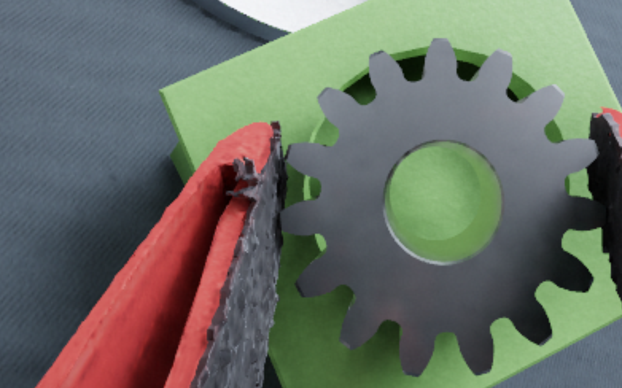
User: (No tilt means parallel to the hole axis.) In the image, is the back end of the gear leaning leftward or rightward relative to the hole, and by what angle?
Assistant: Leftward, 4.6°
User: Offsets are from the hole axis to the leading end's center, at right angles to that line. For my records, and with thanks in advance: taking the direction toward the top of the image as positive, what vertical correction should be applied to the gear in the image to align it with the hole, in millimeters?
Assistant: +1.8 mm
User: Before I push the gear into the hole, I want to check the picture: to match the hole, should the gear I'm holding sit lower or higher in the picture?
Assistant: higher
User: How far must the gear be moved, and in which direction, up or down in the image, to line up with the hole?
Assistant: 1.8 mm up
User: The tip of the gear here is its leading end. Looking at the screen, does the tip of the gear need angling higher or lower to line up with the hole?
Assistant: Higher
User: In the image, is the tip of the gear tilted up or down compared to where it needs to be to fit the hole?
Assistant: down
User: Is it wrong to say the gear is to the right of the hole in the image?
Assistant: Yes
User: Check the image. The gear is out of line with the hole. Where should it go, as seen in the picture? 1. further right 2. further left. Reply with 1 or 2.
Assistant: 1
